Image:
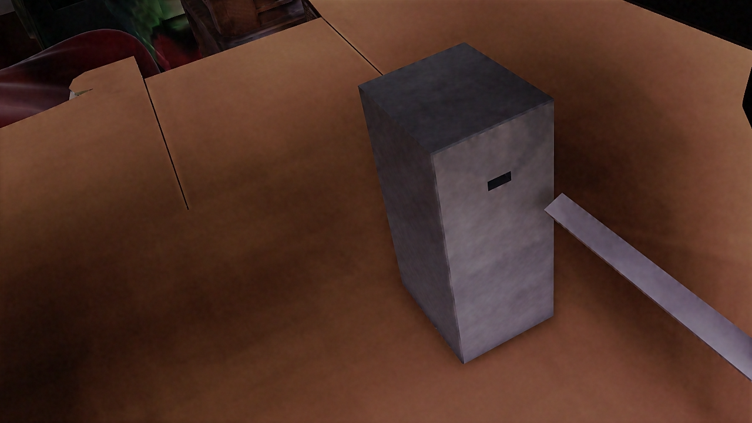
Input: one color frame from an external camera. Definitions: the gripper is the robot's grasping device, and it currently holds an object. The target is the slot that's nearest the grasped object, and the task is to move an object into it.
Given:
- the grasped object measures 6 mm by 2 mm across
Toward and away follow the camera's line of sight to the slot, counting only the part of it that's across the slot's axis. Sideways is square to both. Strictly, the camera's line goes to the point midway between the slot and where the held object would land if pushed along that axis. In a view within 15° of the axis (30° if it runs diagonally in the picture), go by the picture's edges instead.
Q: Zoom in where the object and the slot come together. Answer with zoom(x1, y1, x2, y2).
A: zoom(430, 90, 650, 310)
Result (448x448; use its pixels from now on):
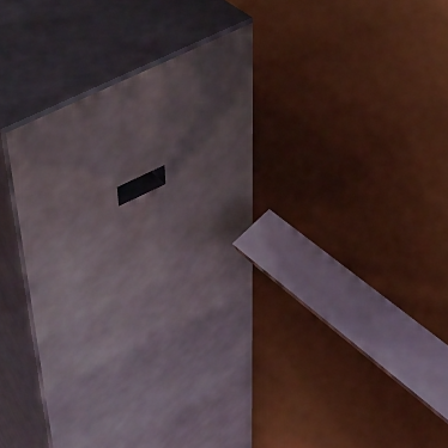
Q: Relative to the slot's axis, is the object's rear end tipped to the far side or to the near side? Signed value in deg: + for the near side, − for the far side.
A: -2
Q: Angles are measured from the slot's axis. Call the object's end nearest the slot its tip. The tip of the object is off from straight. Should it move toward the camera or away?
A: away
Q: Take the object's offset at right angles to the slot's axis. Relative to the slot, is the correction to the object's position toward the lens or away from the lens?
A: Toward the lens
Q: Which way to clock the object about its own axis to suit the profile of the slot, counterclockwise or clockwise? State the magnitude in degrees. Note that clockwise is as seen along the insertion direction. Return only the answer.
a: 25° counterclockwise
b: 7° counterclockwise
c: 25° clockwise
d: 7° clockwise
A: c
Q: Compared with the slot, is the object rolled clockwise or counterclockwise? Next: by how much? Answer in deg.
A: Counterclockwise, 25°
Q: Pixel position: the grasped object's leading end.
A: [253, 230]
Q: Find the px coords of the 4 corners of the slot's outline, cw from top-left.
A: [117, 187], [164, 164], [165, 184], [118, 206]
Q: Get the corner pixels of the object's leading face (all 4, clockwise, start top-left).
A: [232, 243], [269, 209], [274, 217], [237, 251]
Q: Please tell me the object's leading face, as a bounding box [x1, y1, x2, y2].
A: [232, 209, 274, 251]
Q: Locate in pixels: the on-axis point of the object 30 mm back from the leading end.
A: [443, 381]
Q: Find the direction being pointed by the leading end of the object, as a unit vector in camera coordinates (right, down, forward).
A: [-0.46, -0.53, 0.71]
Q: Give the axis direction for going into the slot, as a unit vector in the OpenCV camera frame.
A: [-0.43, -0.53, 0.73]
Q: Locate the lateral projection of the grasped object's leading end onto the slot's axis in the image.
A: [216, 250]
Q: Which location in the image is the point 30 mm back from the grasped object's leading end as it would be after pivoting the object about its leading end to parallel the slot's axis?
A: [438, 381]
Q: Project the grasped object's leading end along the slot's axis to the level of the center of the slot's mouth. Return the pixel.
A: [176, 167]
